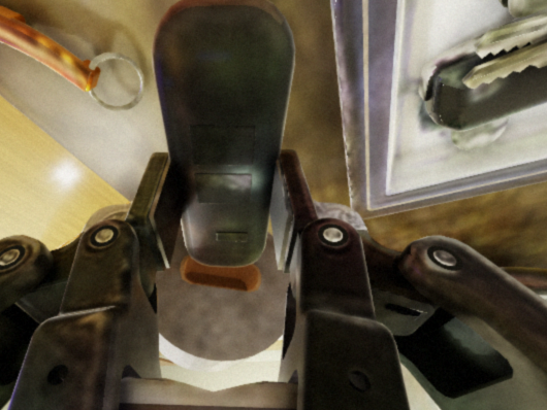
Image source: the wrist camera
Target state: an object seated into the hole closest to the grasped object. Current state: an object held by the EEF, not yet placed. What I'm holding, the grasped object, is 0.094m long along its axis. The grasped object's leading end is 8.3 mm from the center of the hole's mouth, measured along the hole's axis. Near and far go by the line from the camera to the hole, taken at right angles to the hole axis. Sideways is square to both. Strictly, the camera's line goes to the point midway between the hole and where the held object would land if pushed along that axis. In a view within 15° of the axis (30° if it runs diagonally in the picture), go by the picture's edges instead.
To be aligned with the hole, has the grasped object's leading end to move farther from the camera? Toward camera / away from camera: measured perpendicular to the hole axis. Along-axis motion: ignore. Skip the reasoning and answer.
No

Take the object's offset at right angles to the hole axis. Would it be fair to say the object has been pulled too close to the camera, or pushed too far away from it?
pushed

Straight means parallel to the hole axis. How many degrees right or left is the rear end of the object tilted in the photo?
16° left.

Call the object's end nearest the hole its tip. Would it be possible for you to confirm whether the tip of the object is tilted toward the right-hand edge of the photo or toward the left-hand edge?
It is tilted toward the right-hand edge.

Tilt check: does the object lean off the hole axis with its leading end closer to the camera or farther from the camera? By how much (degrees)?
Closer, 5 degrees
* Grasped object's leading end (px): (225, 261)
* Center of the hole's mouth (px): (221, 272)
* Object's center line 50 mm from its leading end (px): (224, 170)
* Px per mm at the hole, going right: 2.0
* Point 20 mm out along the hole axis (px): (230, 253)
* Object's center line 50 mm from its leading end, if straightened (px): (258, 189)
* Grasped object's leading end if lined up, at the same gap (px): (225, 265)
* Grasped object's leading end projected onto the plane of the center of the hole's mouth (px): (221, 268)
